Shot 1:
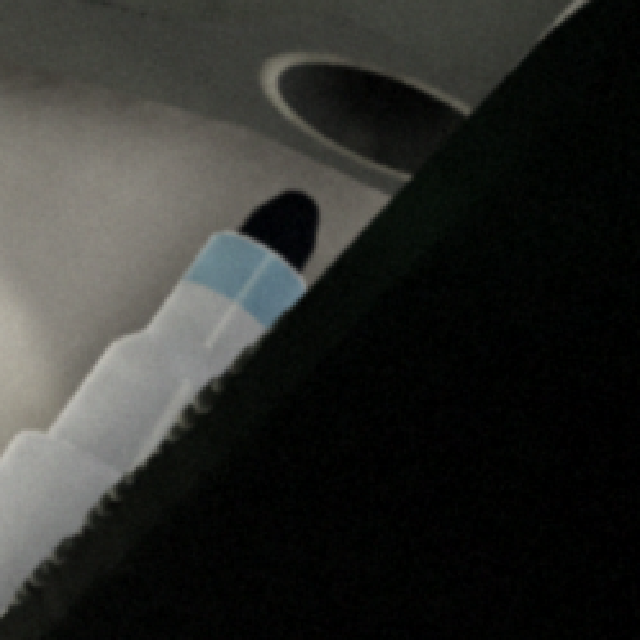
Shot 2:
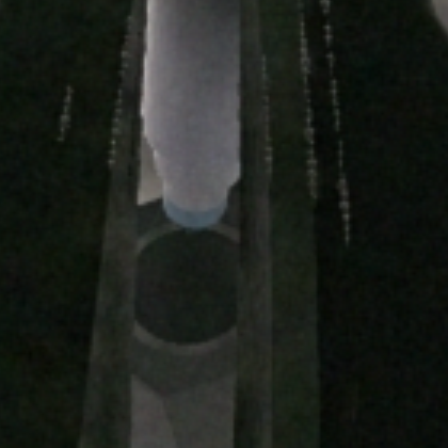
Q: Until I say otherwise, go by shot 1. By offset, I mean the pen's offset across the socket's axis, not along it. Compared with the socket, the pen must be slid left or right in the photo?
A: Right
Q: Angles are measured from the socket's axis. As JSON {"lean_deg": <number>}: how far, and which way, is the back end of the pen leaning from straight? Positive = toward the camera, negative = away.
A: {"lean_deg": 4.7}
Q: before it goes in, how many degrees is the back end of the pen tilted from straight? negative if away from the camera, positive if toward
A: +4.7°
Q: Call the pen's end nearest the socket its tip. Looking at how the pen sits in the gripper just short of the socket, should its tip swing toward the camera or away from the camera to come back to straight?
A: Its tip should swing 4.7° toward the camera.
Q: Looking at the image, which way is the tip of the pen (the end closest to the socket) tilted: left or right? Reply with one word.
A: right
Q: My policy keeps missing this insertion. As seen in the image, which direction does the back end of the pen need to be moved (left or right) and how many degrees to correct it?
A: Right, 9.2 degrees
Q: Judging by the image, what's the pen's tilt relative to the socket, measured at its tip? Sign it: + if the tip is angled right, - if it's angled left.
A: 9.2°
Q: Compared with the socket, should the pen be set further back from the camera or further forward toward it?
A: Further forward
